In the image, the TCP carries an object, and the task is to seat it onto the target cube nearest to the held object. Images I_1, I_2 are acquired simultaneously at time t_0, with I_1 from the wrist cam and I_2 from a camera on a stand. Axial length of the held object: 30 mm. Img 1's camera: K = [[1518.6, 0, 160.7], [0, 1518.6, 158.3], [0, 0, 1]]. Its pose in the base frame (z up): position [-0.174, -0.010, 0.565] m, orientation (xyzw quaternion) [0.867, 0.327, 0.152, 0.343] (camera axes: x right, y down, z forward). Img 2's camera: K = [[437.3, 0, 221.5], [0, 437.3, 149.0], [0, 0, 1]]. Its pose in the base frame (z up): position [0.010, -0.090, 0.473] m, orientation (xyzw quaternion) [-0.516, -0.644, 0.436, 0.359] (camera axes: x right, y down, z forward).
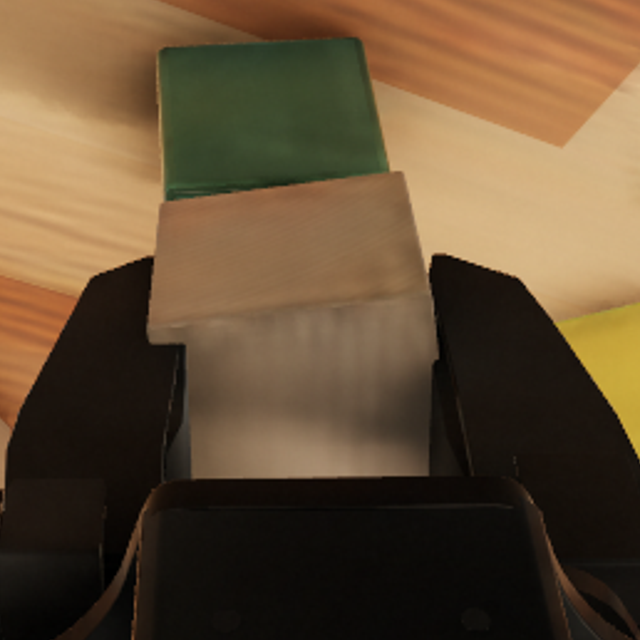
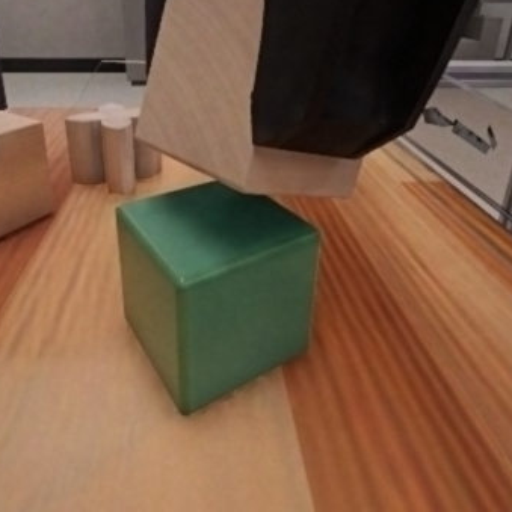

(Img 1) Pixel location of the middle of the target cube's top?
[277, 261]
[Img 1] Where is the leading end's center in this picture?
[295, 286]
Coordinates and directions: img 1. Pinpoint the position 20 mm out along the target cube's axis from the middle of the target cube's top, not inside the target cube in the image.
[292, 384]
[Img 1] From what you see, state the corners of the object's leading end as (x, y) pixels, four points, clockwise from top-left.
[159, 199], [403, 166], [426, 370], [196, 397]
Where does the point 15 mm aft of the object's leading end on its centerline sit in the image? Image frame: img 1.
[300, 351]
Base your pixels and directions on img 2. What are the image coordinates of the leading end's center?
[241, 170]
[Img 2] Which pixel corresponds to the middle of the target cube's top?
[213, 216]
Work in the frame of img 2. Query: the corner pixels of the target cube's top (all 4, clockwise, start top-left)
[112, 203], [236, 172], [325, 230], [177, 284]
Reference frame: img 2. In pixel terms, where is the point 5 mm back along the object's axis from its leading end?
[248, 143]
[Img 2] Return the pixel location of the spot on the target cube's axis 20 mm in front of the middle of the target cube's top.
[214, 112]
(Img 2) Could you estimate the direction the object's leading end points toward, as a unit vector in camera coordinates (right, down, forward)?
[-0.25, 0.96, 0.12]
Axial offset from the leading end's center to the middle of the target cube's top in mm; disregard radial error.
8.8 mm
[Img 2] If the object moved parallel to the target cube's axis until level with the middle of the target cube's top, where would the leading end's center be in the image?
[239, 212]
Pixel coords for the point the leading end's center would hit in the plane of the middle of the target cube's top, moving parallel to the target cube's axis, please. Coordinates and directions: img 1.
[288, 235]
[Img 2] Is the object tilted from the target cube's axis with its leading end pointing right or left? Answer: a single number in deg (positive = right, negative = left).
-14
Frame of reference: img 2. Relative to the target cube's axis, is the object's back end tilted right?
Yes
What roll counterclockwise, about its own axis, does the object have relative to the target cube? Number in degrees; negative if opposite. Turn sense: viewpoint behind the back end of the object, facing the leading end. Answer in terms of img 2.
+8
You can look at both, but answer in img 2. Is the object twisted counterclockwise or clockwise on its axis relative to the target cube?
Counterclockwise
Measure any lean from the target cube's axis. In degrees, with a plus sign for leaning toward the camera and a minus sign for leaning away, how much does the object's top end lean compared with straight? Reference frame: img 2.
-14°
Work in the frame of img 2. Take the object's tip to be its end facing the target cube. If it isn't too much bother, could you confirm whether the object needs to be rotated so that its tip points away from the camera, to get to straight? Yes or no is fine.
Yes
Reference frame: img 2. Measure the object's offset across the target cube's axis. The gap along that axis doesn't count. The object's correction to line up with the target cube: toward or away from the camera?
Toward
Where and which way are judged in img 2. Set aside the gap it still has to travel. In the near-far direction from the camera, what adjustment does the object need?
Move it nearer the camera.
